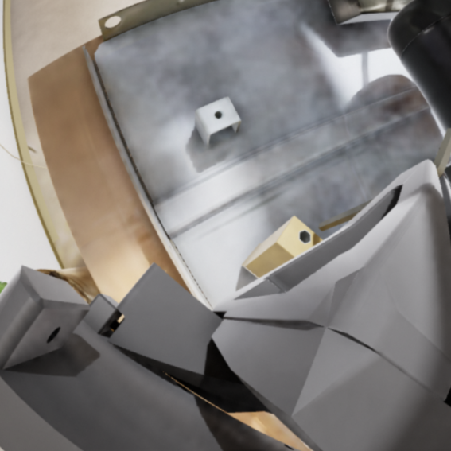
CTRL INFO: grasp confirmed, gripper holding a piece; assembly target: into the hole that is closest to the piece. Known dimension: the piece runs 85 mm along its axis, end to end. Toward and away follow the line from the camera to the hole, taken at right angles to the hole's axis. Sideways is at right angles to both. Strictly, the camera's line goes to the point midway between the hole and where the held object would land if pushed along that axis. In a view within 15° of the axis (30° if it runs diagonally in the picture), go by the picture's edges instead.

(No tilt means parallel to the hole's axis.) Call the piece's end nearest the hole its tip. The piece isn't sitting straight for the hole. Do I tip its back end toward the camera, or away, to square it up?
Away

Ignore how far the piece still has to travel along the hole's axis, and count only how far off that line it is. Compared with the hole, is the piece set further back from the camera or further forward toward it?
Further back

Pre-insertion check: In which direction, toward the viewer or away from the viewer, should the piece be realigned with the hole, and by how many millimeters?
Toward the viewer, 8 mm

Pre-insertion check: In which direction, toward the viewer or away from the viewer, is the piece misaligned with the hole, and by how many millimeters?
Away from the viewer, 8 mm

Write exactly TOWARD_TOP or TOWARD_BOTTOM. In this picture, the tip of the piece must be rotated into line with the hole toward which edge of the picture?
TOWARD_BOTTOM
